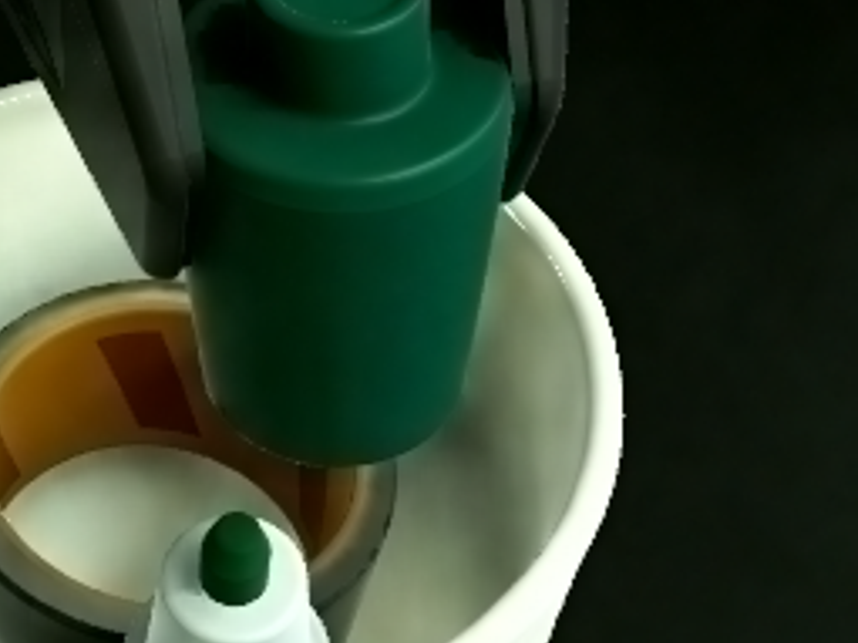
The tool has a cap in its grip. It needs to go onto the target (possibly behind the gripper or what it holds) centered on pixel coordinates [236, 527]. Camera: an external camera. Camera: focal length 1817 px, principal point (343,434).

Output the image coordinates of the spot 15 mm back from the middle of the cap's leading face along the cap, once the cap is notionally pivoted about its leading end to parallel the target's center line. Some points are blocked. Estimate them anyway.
(344,197)

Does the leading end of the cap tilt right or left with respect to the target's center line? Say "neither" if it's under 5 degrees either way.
neither

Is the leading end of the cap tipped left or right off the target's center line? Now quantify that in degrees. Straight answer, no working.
0.9 degrees right

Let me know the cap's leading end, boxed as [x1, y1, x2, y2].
[201, 272, 466, 472]

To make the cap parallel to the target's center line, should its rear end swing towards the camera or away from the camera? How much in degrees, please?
0.8 degrees towards

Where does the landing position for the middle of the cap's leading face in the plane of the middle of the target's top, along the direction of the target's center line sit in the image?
(324,529)

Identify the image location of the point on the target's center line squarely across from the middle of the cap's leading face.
(235,364)

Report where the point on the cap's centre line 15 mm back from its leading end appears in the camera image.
(340,194)

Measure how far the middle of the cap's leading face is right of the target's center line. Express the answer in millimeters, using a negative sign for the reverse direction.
+6.3

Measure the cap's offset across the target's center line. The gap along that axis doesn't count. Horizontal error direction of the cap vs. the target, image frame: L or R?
R

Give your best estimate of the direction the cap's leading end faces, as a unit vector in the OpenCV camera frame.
[-0.03, 0.64, 0.77]

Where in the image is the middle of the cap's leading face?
(334,367)
